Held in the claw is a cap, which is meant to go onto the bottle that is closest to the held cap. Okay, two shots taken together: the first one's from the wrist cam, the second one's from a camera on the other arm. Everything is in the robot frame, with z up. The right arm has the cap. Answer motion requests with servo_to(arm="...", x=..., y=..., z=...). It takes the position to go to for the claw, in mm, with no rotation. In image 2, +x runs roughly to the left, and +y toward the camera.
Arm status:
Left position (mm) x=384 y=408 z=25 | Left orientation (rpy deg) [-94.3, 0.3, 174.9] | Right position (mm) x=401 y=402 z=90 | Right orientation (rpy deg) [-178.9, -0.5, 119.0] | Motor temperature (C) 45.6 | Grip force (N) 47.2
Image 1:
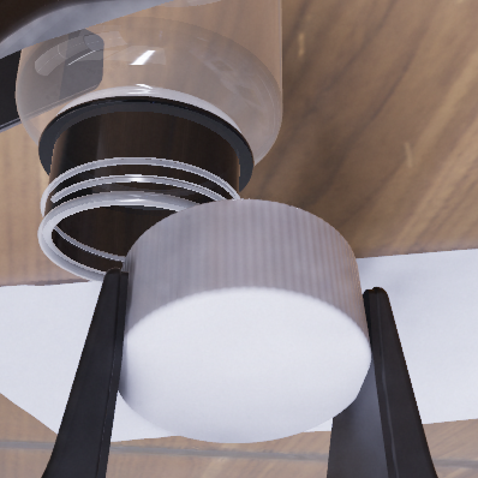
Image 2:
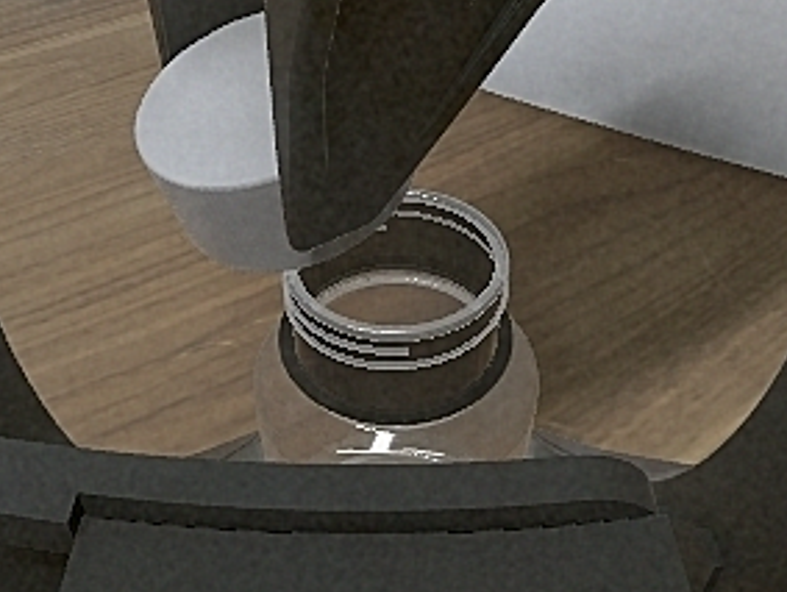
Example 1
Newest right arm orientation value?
[-178.9, -0.5, 119.0]

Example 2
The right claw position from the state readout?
x=401 y=402 z=90

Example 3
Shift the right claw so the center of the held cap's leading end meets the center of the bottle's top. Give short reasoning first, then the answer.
Now at x=401 y=402 z=90
Move by x=-14 y=9 z=-7
x: 401 - 14 = 387
y: 402 + 9 = 411
z: 90 - 7 = 83
Answer: servo_to(arm="right", x=387, y=411, z=83)
